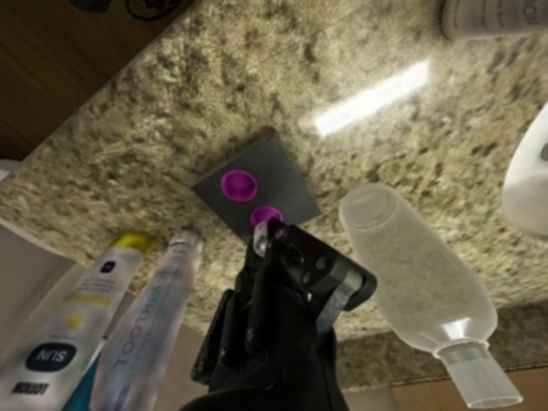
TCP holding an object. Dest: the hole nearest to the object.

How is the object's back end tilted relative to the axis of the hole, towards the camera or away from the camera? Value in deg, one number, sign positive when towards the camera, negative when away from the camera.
+5
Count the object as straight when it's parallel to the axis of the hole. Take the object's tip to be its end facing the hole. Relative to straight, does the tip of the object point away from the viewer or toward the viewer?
away
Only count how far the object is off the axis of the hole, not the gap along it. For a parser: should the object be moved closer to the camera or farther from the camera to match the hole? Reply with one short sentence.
It should be moved closer to the camera.
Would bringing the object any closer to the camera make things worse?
No
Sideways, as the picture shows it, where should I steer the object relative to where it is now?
Further left
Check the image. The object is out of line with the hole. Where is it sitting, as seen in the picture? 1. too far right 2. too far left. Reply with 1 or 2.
1
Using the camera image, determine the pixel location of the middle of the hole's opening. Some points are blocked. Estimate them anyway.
(266, 219)
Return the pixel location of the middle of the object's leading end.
(268, 232)
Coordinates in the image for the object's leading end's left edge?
(254, 232)
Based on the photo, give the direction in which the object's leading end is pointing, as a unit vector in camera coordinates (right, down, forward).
[-0.04, -0.50, 0.86]
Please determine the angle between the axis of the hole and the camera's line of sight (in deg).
40 degrees
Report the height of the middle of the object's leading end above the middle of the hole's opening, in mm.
16 mm
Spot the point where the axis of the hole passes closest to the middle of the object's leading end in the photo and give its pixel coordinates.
(265, 230)
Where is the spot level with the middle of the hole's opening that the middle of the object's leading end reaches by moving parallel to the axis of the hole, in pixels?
(269, 221)
